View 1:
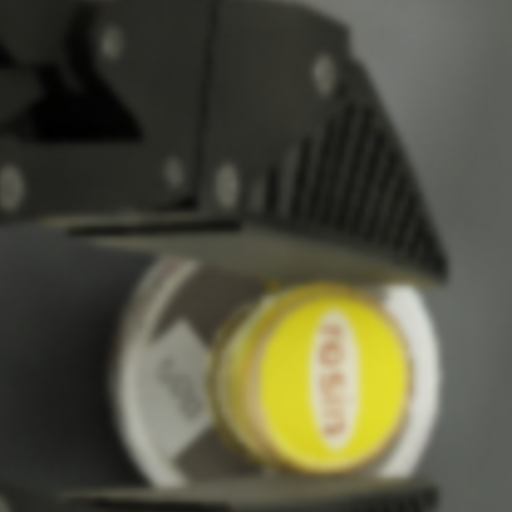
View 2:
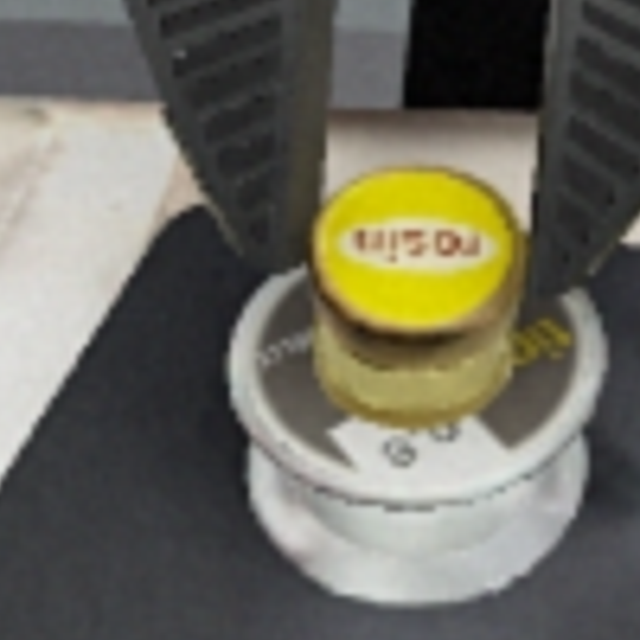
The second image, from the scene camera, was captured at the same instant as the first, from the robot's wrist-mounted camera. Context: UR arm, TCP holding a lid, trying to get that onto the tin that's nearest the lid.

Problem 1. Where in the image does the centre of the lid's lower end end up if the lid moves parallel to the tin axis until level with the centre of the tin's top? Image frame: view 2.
[417, 305]
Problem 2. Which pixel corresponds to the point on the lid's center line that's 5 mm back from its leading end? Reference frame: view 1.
[325, 379]
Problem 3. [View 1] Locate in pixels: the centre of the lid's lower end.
[313, 379]
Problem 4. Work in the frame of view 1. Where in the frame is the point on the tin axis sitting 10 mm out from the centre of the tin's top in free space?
[317, 383]
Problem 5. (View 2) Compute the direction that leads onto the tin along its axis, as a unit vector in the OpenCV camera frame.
[0.03, 0.82, 0.58]
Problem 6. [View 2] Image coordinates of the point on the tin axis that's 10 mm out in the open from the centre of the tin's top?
[413, 253]
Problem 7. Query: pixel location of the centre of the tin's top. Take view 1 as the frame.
[303, 382]
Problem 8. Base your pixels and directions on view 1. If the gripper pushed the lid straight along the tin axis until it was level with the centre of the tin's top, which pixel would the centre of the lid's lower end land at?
[305, 379]
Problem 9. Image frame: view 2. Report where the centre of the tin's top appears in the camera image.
[413, 303]
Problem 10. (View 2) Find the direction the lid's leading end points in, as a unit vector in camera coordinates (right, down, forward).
[0.04, 0.70, 0.72]
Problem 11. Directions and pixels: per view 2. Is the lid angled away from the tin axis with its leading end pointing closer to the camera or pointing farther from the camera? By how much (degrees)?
farther, 11 deg
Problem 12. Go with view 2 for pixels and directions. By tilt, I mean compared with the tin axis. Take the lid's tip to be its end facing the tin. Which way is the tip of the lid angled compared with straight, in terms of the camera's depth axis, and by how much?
Away from the camera, 11°
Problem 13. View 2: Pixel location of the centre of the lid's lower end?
[417, 277]
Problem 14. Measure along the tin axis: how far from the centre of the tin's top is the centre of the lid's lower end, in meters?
0.0057 m
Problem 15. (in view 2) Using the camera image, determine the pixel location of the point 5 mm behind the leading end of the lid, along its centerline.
[417, 256]
